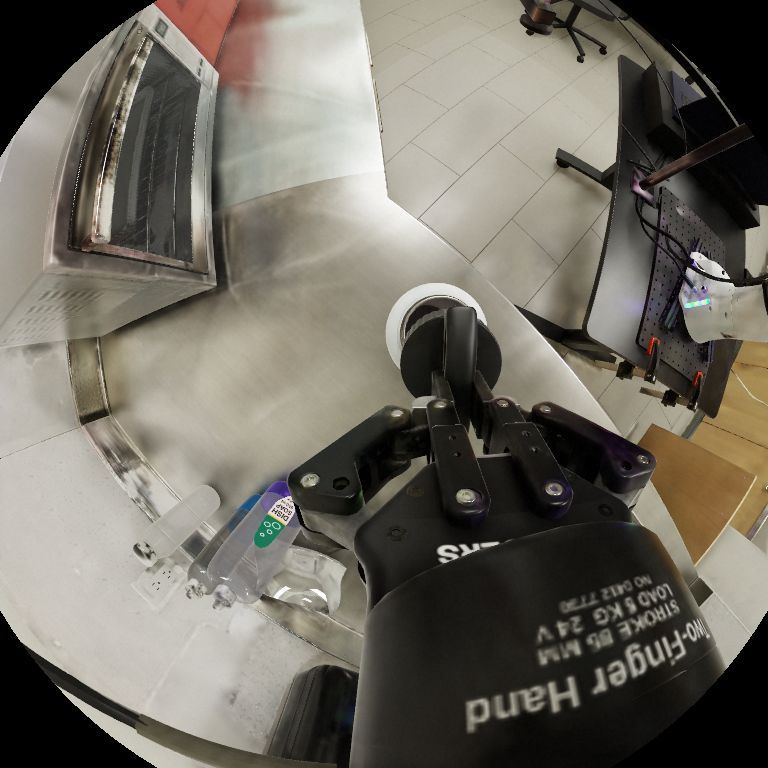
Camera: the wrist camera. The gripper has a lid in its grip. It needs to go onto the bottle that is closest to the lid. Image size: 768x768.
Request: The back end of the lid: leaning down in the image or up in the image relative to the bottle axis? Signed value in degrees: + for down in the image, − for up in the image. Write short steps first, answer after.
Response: Leading end at (449, 355)
50 mm back along its center line: (456, 386)
If it were straight, that would be at (460, 362)
The difference has a component of 23.6 px down in the image
At about 1.77 px/mm, that's 23.6 / 1.77 = 13.3 mm
Its back end leans asin(13.3 / 50) = 15° that way, so its leading end points up in the image
Answer: 15
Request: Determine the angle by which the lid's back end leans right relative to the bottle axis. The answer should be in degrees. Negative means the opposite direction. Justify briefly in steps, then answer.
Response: Leading end at (449, 355)
50 mm back along its center line: (456, 386)
If it were straight, that would be at (460, 362)
The difference has a component of 2.3 px left
At about 1.75 px/mm, that's 2.3 / 1.75 = 1.3 mm
Its back end leans asin(1.3 / 50) = 1° that way, so its leading end points right
Answer: -1
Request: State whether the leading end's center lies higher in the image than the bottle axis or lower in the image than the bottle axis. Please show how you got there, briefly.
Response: Leading end at (449, 355), bottle at (441, 334)
Gap along the axis ≈ 11.2 mm
Pushed straight on, it lands at (447, 354)
Its miss has a component of 19.3 px down in the image
Scale that way ≈ 1.34 px/mm
Offset = 19.3 / 1.34 = 14.4 mm
Answer: lower
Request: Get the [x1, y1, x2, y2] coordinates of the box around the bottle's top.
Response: [401, 295, 480, 373]
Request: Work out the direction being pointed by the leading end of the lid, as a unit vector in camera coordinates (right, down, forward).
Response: [0.11, -0.43, 0.90]
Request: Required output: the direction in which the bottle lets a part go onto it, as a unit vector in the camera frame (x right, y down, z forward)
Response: [0.08, -0.17, 0.98]
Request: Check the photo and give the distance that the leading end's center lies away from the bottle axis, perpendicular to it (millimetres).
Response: 15.1 mm
